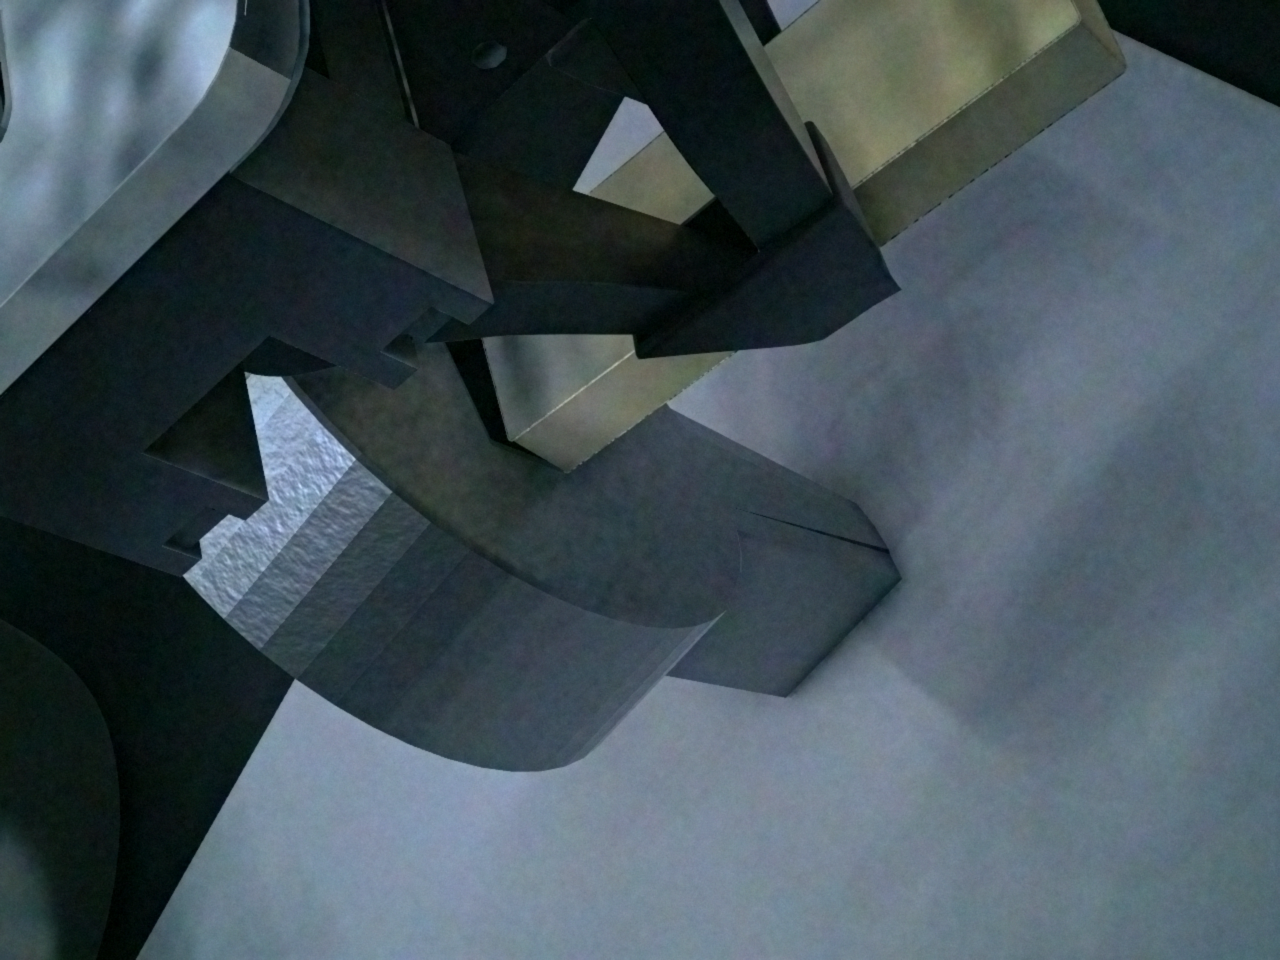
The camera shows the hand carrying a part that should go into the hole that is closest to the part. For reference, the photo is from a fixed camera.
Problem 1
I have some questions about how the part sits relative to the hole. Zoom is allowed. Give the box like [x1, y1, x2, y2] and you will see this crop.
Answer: [310, 0, 1070, 760]
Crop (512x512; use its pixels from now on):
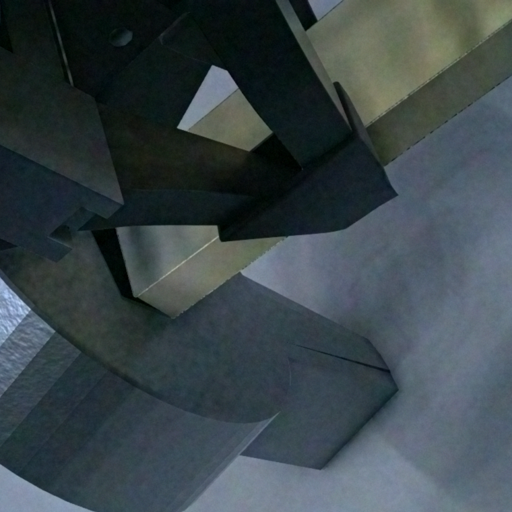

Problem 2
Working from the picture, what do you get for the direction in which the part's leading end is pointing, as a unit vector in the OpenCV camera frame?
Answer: [-0.75, 0.54, 0.38]

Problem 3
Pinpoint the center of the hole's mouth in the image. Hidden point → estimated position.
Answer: [122, 256]

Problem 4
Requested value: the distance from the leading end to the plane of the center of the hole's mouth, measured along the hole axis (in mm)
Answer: 2.8

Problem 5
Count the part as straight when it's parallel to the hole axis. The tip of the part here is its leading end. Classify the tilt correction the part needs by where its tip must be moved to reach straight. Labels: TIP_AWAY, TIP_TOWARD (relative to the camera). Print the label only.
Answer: TIP_TOWARD

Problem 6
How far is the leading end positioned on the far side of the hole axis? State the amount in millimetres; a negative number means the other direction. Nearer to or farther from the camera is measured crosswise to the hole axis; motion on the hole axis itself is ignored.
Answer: -2.5

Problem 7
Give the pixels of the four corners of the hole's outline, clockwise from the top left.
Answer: [76, 200], [122, 219], [170, 314], [122, 296]

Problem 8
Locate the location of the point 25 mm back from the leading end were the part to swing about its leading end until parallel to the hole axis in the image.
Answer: [228, 151]

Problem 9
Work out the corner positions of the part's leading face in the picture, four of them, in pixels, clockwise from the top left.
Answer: [105, 195], [142, 218], [171, 321], [133, 299]

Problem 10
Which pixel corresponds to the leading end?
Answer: [138, 257]

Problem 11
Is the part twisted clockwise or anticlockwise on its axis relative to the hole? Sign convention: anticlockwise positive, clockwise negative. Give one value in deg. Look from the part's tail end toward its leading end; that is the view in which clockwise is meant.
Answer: -1

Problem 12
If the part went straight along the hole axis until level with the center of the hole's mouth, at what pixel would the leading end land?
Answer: [128, 268]

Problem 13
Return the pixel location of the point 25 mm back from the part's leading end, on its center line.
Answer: [247, 174]

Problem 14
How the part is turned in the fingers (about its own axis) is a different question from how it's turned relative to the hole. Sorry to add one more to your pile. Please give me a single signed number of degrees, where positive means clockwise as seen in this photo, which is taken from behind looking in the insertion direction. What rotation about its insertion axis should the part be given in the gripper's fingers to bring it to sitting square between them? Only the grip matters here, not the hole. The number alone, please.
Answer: -2

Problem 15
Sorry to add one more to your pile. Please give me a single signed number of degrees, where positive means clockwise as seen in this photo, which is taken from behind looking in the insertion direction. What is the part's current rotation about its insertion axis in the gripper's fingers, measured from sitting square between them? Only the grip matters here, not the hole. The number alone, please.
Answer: 2
